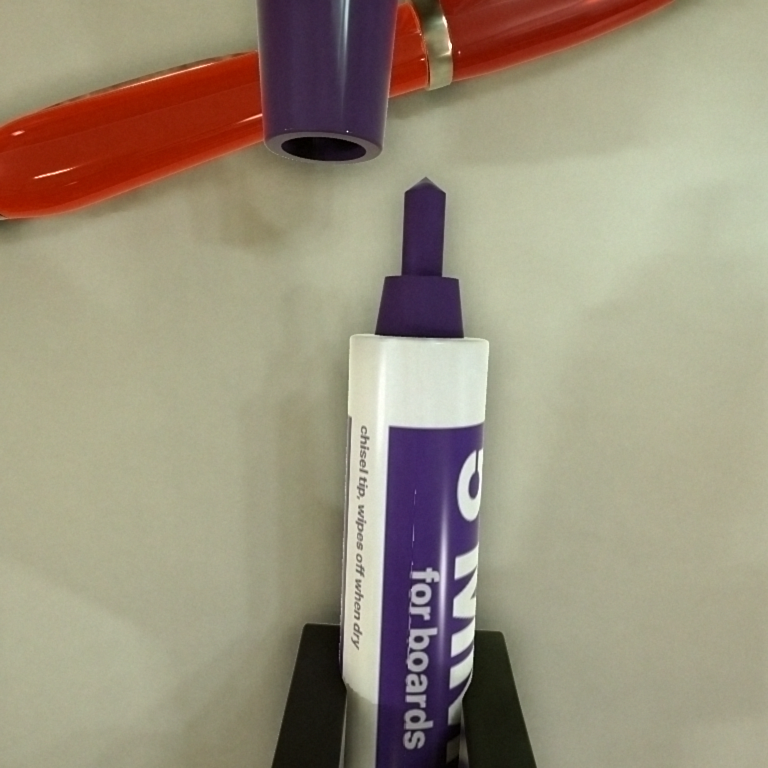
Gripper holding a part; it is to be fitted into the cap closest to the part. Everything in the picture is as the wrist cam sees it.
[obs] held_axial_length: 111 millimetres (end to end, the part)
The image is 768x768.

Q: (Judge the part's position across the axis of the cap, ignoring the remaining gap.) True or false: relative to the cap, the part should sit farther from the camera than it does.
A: True

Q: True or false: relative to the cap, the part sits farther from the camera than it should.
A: False

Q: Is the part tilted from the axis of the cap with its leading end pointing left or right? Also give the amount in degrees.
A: 0 degrees
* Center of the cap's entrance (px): (324, 149)
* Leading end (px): (425, 176)
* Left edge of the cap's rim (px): (281, 147)
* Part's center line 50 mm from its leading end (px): (409, 578)
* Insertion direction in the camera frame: [0.04, -0.99, -0.11]
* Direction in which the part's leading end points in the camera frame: [0.04, -0.99, -0.11]
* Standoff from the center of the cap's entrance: 4.9 mm
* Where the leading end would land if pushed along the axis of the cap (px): (427, 133)
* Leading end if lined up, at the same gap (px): (323, 188)
